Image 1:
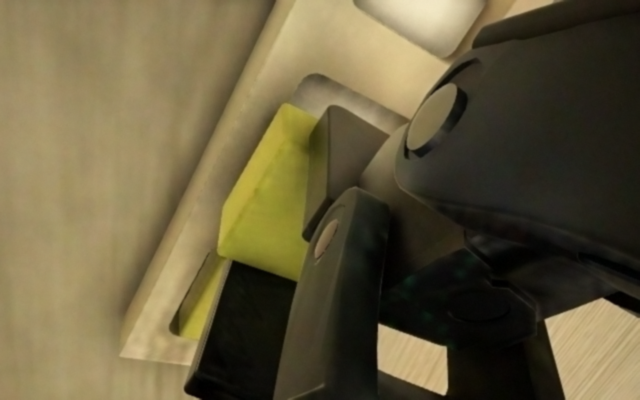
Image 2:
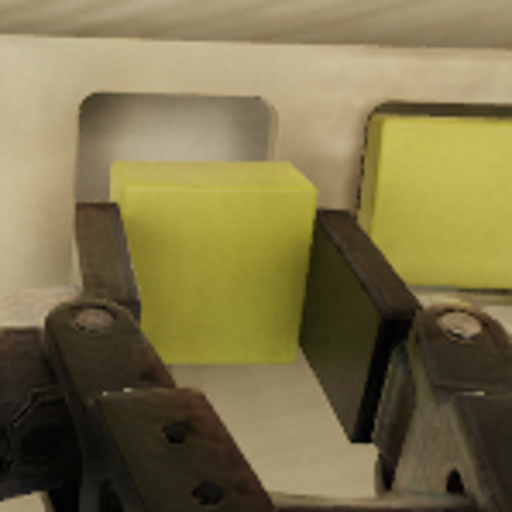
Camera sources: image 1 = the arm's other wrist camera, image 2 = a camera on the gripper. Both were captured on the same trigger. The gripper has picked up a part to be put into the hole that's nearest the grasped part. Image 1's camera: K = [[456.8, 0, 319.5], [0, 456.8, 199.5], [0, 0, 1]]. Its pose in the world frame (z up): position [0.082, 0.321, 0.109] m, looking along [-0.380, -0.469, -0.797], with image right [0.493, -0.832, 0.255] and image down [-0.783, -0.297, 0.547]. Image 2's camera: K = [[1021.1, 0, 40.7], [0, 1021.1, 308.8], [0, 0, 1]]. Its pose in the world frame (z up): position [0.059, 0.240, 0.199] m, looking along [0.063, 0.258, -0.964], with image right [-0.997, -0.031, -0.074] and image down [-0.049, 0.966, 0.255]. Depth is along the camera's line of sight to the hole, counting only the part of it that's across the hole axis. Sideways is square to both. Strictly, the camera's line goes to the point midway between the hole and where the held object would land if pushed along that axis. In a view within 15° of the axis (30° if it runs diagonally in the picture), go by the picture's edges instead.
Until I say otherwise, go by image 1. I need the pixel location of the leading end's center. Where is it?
(310, 183)
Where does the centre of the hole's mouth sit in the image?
(334, 161)
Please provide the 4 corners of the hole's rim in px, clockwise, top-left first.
(308, 67), (427, 128), (354, 234), (238, 195)
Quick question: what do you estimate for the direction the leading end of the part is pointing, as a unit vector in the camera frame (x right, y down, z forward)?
[-0.09, -0.60, 0.80]
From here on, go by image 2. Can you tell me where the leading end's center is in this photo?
(194, 246)
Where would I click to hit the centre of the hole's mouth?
(171, 195)
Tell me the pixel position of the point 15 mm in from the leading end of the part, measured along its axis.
(211, 275)
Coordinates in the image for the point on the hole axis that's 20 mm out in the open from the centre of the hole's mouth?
(178, 213)
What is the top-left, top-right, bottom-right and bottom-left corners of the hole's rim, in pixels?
(77, 90), (280, 97), (262, 296), (69, 287)
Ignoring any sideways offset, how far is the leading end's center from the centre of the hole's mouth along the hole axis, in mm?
9 mm
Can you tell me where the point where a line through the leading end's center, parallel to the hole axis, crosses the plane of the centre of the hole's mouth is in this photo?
(190, 236)
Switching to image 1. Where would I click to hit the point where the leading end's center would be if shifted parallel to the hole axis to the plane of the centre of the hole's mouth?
(301, 164)
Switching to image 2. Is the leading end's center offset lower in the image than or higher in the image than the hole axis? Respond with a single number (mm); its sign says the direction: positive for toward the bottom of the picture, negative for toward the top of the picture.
8
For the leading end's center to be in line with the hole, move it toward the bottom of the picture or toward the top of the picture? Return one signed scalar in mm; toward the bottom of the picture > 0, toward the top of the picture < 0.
-8
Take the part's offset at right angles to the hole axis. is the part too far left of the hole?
no
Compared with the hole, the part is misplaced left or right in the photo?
Right
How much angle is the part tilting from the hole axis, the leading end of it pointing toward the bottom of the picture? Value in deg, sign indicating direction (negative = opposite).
-7
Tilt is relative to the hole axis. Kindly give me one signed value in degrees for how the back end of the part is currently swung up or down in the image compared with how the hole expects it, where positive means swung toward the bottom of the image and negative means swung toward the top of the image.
+7°
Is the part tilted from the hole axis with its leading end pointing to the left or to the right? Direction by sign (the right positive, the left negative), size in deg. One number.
-7
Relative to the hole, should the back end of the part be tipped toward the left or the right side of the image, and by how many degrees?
Toward the left side, 7 degrees
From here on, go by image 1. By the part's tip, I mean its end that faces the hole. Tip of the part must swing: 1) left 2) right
1
